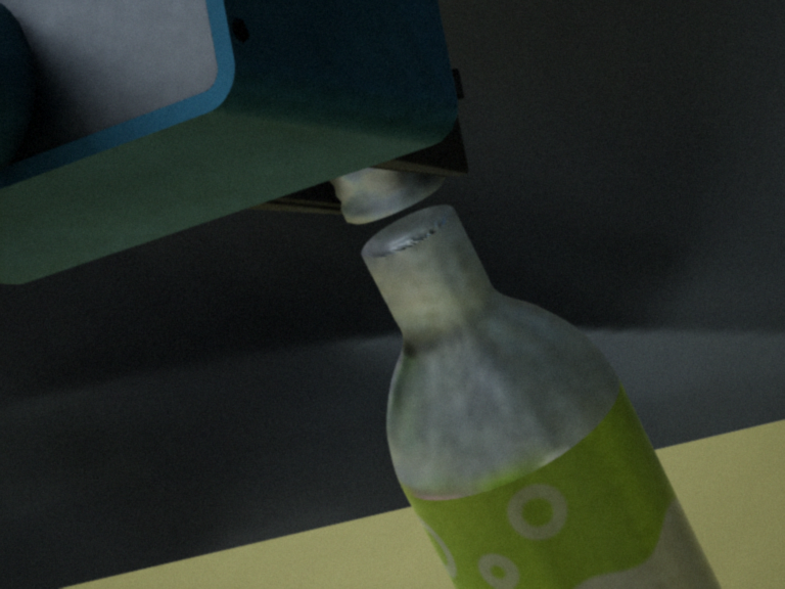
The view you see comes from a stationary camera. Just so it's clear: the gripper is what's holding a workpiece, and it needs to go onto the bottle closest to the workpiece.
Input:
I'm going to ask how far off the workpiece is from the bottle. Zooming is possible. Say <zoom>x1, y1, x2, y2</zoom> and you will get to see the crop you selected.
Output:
<zoom>320, 120, 500, 300</zoom>
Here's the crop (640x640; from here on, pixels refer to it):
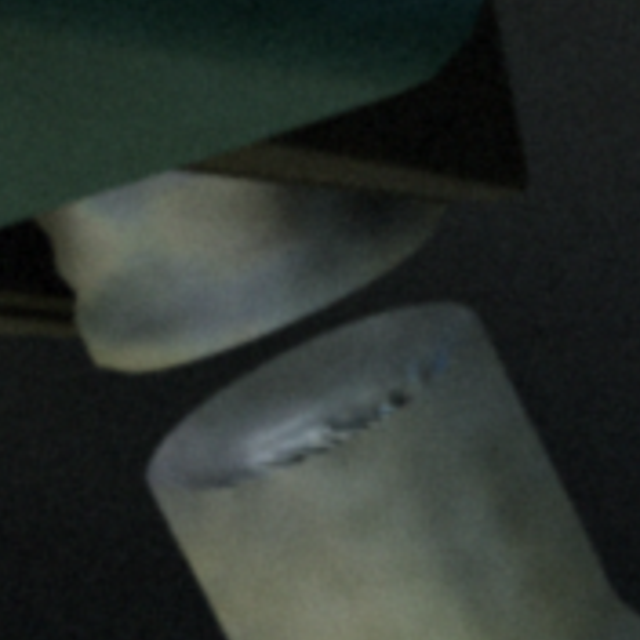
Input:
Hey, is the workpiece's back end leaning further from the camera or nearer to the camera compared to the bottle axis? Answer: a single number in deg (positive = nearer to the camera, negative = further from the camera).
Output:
-6
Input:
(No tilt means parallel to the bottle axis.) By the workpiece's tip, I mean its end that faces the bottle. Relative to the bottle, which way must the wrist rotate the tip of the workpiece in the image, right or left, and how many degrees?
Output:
Right, 3 degrees
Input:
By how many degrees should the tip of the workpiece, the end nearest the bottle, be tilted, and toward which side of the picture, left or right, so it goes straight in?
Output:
3° to the right
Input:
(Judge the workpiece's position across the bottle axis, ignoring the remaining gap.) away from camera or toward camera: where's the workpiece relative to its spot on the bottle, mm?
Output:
away from camera, 15.2 mm
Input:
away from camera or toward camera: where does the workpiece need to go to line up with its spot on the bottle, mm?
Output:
toward camera, 15.2 mm
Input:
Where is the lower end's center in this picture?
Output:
[275, 294]
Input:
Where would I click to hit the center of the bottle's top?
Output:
[312, 399]
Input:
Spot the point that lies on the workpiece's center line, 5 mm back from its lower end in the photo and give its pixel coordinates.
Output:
[248, 234]
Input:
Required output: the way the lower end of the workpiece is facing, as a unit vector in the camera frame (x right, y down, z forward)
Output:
[0.41, 0.89, 0.21]
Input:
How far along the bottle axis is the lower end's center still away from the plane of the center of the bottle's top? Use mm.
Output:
3.8 mm
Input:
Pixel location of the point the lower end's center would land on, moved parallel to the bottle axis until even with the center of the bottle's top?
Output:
[297, 338]
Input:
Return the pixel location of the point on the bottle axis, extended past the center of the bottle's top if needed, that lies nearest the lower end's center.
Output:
[289, 354]
